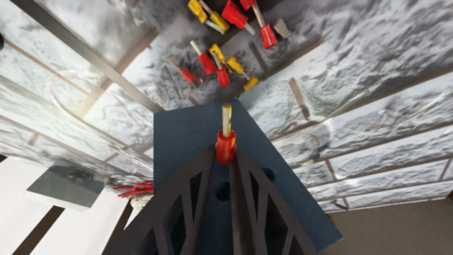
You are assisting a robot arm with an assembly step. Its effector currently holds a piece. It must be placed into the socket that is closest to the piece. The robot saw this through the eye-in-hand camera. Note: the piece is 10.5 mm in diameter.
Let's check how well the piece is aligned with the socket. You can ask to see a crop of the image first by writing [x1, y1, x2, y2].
[150, 60, 310, 220]
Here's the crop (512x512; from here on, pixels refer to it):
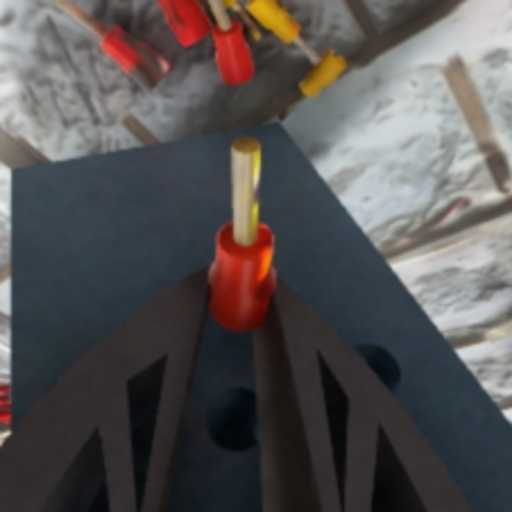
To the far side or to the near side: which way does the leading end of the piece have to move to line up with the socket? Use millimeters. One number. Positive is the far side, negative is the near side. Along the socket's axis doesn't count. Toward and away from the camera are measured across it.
-9.9
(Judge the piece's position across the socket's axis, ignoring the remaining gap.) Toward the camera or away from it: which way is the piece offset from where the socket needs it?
Away
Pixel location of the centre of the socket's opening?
(236, 417)
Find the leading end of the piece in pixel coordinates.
(240, 305)
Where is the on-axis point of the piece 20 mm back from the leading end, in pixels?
(247, 220)
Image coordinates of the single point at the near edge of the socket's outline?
(235, 451)
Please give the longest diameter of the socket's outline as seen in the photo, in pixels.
64 px
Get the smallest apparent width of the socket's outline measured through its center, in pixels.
63 px
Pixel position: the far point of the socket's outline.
(238, 387)
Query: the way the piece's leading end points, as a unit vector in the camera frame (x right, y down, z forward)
[-0.05, 0.72, 0.69]
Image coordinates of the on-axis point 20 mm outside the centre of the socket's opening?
(239, 363)
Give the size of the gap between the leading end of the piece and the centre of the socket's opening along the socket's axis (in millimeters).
21.5 mm
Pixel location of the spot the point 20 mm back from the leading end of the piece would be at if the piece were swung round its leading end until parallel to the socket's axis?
(243, 219)
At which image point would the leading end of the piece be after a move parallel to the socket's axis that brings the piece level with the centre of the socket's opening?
(237, 367)
